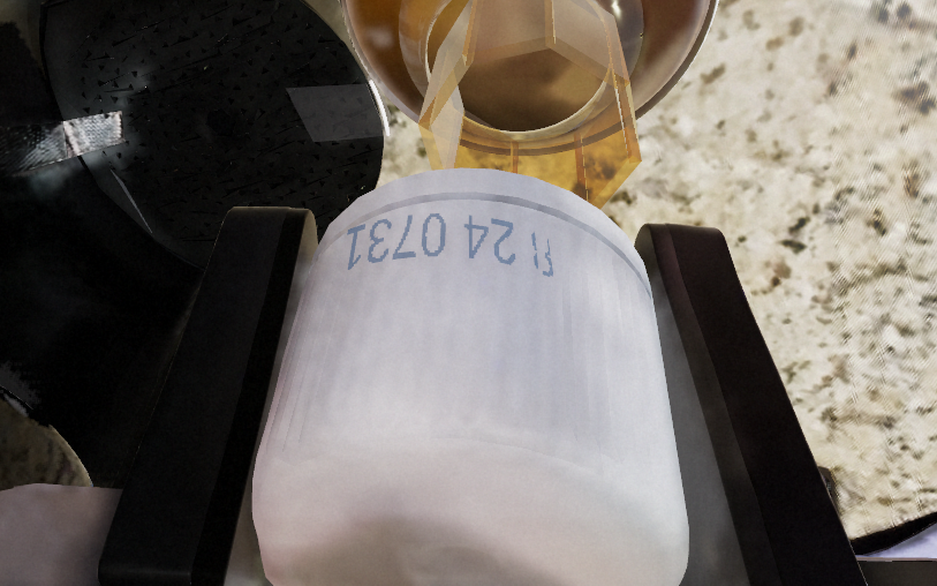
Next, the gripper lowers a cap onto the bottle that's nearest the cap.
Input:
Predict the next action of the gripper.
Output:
Tilt the cap's back end 7° nearer to the camera, pivoting on its leading end. Move the cap 4.1 mm to the right and 2.9 mm nearer to the camera. Then slide it straight on.

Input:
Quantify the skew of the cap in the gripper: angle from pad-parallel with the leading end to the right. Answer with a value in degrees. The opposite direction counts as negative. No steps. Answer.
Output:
4
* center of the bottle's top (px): [529, 142]
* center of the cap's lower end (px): [476, 305]
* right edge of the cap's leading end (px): [650, 317]
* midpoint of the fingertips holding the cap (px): [465, 286]
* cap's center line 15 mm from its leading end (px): [465, 449]
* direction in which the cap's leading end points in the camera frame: [0.10, -0.63, 0.77]
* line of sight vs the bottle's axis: 28°

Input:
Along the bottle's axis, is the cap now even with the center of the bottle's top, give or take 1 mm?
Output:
no
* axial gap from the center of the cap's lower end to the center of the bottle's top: 26.4 mm
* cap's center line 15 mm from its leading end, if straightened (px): [462, 433]
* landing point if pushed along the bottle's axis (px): [492, 162]
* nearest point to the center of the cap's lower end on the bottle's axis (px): [525, 283]
